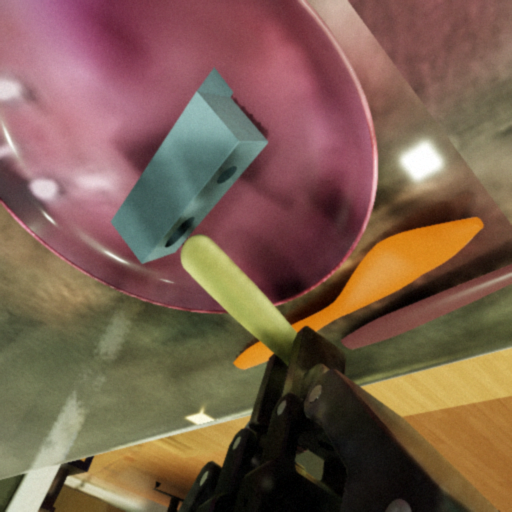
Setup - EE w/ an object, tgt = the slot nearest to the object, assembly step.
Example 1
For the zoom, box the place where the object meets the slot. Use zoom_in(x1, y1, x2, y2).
zoom_in(110, 130, 330, 350)
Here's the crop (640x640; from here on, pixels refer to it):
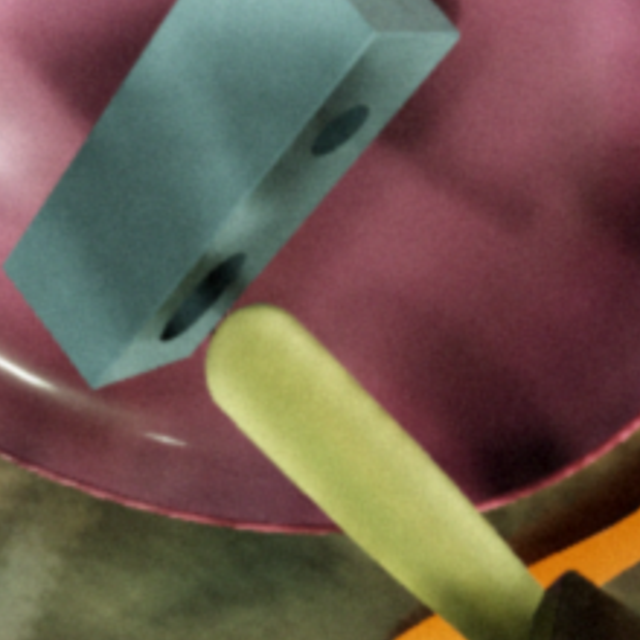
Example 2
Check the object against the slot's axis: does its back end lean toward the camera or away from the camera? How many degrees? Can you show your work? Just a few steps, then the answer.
If it were straight, the object would be seen about 74° from end-on
It's seen about 72° from end-on
Its back end leans 74 - 72 = 2° toward the camera, so its leading end points away from the camera
So: toward, 2°
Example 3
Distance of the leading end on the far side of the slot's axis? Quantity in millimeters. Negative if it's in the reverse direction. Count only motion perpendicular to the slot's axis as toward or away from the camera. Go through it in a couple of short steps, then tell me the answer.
Leading end at x=220, y=326, slot at x=202, y=298
Gap along the axis ≈ 4.5 mm
Pushed straight in, it lands at x=202, y=303
Its miss has a component of 4.1 px away from the camera
Scale that way ≈ 2.04 px/mm
Offset = 4.1 / 2.04 = 2.0 mm
So: 2.0
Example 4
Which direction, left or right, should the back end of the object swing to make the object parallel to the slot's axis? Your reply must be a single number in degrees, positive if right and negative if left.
-6
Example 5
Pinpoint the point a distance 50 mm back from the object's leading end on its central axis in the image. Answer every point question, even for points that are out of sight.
x=454, y=566
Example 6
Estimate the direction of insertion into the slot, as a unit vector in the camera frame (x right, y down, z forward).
[-0.62, -0.77, 0.14]
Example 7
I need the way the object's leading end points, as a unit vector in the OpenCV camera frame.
[-0.70, -0.69, 0.16]
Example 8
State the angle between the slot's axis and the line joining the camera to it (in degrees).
72°
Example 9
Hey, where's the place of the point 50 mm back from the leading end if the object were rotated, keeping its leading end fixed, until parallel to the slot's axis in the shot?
x=426, y=591
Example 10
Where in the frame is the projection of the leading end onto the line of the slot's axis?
x=220, y=321
